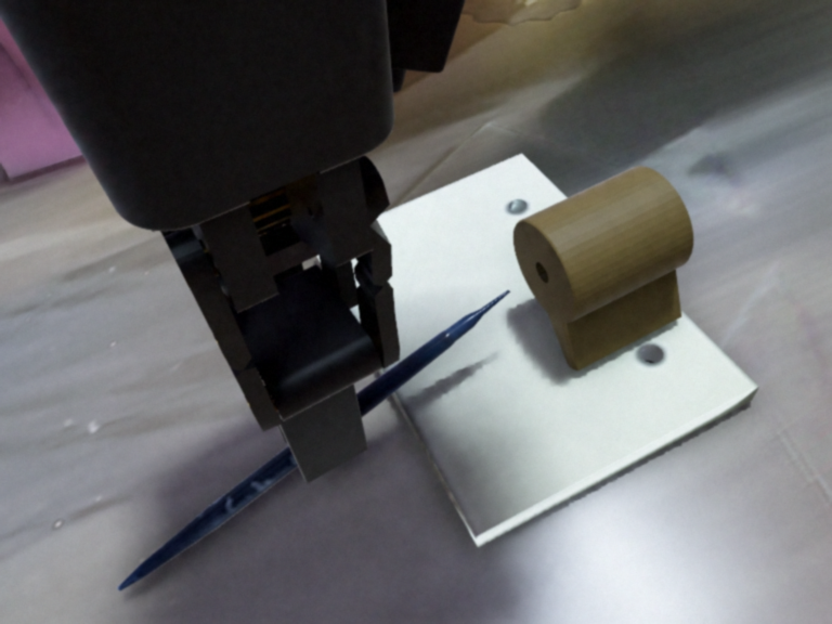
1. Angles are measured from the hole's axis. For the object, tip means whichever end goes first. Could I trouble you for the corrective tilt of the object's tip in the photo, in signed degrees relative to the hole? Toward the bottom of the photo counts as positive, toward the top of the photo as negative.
+11°
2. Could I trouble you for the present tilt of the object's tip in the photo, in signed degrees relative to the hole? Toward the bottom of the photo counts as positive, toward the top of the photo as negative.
-11°
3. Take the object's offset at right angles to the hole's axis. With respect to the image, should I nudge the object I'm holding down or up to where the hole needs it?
up
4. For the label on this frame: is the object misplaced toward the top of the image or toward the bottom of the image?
Bottom
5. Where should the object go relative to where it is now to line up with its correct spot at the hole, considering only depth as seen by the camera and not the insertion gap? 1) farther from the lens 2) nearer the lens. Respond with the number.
2
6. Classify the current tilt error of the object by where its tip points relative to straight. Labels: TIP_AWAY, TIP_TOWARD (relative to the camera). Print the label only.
TIP_TOWARD
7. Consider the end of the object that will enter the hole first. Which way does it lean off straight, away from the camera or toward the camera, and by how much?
Toward the camera, 7°
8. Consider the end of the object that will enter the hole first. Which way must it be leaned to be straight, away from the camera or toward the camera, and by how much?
Away from the camera, 7°
